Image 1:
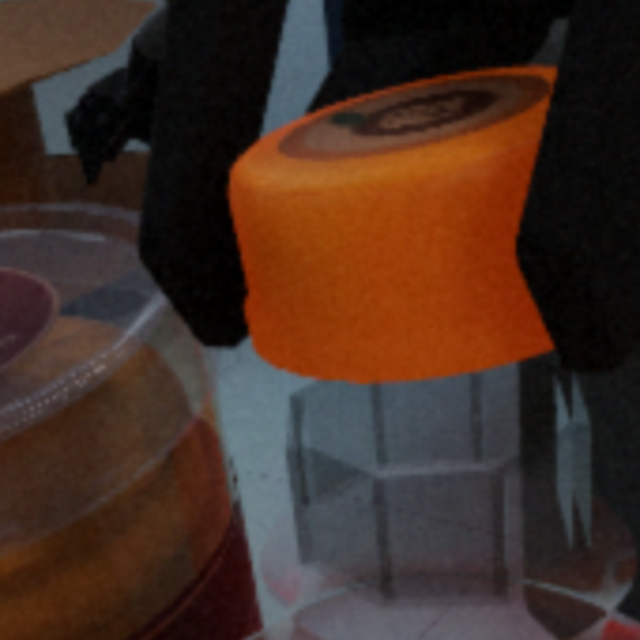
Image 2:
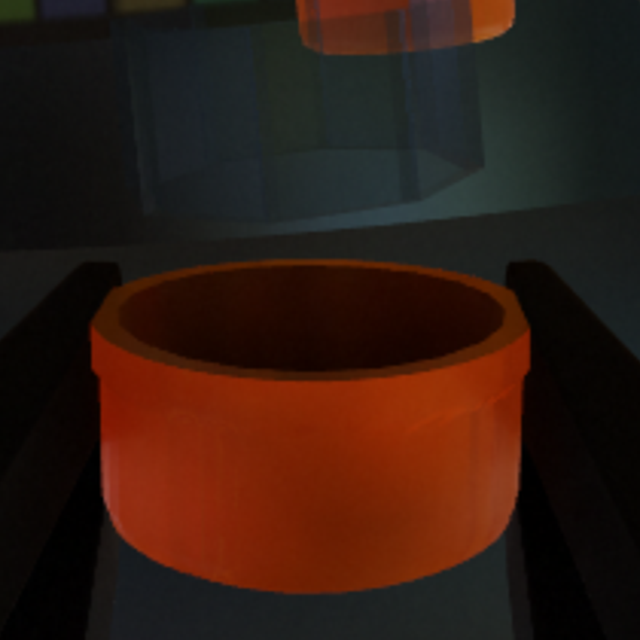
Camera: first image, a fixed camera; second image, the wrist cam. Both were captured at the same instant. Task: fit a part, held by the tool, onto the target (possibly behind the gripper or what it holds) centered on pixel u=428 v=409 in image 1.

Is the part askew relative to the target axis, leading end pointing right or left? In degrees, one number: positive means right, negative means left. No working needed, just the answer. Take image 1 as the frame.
4
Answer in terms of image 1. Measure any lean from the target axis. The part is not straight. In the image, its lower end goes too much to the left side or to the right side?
right
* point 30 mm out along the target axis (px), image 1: (407,73)
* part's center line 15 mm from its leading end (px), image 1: (411,133)
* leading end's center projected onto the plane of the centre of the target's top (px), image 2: (299,187)
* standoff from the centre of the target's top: 9.3 mm
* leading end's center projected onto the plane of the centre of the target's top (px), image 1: (441,396)
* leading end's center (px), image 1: (435,302)
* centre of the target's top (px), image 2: (301,180)
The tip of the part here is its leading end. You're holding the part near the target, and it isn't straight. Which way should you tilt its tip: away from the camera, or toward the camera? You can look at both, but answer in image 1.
away
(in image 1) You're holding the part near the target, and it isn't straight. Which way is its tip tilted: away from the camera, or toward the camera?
toward
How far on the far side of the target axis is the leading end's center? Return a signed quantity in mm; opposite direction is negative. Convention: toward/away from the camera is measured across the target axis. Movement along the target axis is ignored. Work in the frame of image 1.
2.3
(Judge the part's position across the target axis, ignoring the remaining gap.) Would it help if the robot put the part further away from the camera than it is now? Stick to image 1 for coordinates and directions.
No
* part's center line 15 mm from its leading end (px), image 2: (310,500)
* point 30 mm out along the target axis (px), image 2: (337,549)
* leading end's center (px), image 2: (311,311)
